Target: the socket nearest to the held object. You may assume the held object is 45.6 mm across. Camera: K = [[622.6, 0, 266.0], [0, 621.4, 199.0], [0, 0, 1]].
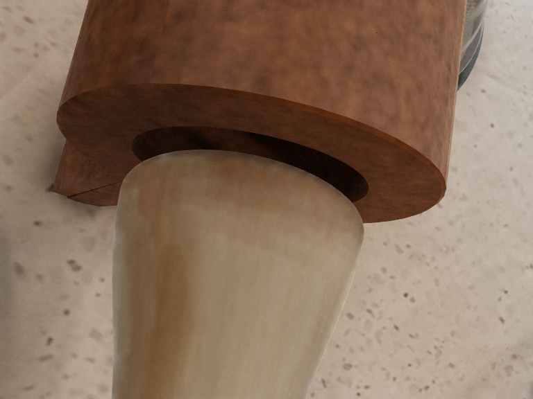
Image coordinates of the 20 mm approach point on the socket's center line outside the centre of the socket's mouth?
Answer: [230, 271]
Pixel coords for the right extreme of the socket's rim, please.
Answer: [365, 195]
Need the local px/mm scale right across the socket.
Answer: 5.0
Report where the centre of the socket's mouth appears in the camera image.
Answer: [249, 173]
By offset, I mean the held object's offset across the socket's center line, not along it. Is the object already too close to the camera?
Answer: Yes
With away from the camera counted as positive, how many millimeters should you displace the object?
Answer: 3.7 mm
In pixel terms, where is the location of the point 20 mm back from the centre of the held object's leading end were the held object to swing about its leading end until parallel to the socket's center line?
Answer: [223, 307]
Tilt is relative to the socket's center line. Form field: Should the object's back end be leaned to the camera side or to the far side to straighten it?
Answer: The back end should be leaned 11° to the far side.
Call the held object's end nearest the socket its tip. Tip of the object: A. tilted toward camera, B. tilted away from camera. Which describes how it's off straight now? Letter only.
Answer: B
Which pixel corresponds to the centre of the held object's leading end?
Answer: [244, 202]
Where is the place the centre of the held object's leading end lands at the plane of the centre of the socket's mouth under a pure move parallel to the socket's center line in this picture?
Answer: [250, 167]
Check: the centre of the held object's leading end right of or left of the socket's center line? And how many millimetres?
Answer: 0.0 mm
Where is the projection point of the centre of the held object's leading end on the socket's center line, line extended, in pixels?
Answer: [243, 207]
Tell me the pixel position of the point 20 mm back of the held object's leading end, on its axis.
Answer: [224, 303]
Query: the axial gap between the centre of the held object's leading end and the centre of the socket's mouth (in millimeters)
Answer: 7.1 mm
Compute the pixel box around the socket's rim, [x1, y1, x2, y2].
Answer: [131, 126, 368, 207]
